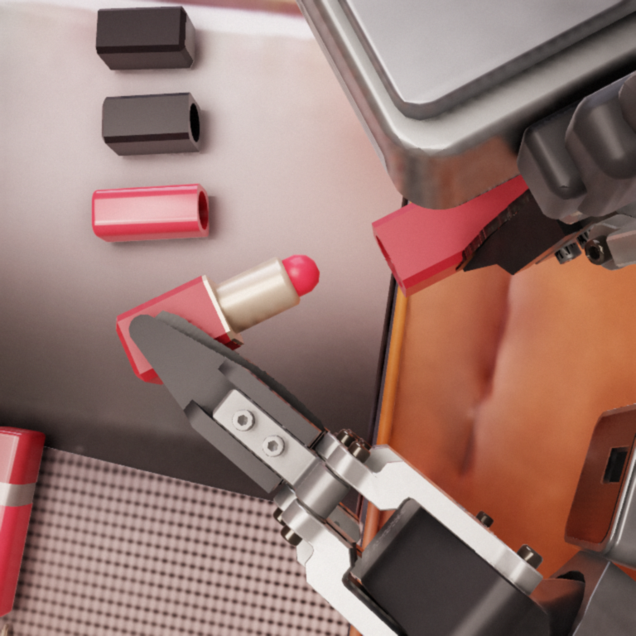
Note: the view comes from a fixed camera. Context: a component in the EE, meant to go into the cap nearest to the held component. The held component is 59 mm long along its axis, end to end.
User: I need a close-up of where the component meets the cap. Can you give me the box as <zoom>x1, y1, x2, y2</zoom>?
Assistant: <zoom>190, 110, 490, 410</zoom>
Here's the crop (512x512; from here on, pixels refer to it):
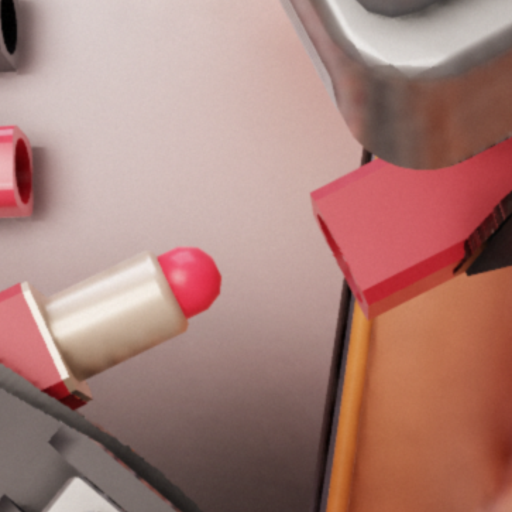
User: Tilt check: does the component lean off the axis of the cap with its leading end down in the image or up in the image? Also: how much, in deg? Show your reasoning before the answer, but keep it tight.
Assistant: Leading end at (216, 266)
30 mm back along its center line: (58, 342)
If it were straight, that would be at (60, 346)
The difference has a component of 3.7 px up in the image
At about 5.87 px/mm, that's 3.7 / 5.87 = 0.6 mm
Its tail end leans asin(0.6 / 30) = 1° that way, so its leading end points down in the image
So: Down, 1°
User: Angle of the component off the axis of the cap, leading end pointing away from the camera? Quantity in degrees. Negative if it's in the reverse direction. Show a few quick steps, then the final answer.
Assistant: If it were straight, the component would be seen about 91° from end-on
It's seen about 89° from end-on
Its tail end leans 91 - 89 = 2° towards the camera, so its leading end points away from the camera
So: 2
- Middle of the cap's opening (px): (339, 258)
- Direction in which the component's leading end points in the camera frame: [0.90, -0.43, -0.01]
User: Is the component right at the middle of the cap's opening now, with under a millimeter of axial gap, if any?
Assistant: No
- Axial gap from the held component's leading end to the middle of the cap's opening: 18.8 mm
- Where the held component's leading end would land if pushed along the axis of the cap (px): (315, 216)
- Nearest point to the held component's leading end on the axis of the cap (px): (238, 310)
